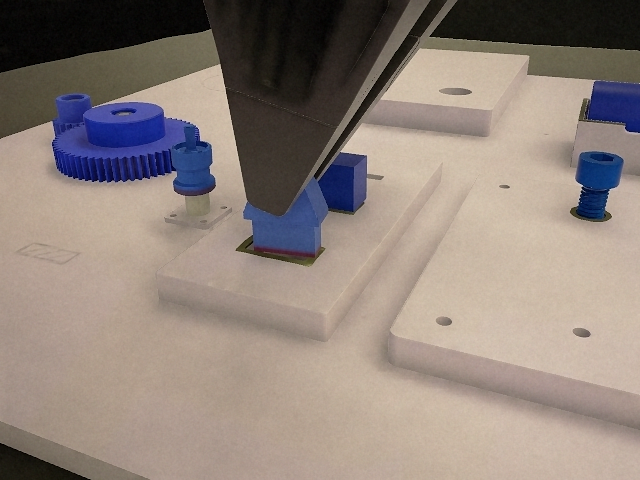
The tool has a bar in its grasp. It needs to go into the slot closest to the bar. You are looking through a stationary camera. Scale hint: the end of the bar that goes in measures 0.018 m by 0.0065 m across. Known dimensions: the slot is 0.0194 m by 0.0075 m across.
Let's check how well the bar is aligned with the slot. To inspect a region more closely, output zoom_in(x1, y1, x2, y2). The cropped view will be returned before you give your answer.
zoom_in(200, 170, 350, 320)
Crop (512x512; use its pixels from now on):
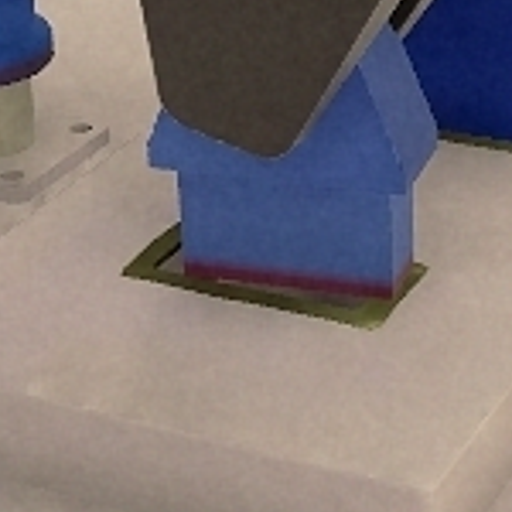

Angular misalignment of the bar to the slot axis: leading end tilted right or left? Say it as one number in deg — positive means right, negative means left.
0

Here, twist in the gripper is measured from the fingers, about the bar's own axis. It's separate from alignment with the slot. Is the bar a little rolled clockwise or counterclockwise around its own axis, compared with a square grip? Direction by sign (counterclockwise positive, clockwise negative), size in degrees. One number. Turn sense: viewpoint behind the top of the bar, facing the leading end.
7

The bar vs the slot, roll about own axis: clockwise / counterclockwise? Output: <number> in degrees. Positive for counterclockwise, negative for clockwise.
8

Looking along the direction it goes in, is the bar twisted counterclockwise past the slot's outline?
Yes.

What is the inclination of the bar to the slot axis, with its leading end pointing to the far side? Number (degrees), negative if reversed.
-1
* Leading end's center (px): [299, 270]
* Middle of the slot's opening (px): [271, 269]
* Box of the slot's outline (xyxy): [147, 230, 396, 311]
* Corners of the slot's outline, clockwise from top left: [147, 267], [191, 230], [396, 271], [358, 311]
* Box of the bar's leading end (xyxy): [183, 241, 414, 300]
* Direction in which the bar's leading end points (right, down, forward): [0.02, 0.90, 0.44]

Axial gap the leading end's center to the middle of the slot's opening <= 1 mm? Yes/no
Yes
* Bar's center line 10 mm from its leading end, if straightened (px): [295, 160]
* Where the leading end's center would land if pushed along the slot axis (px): [299, 274]
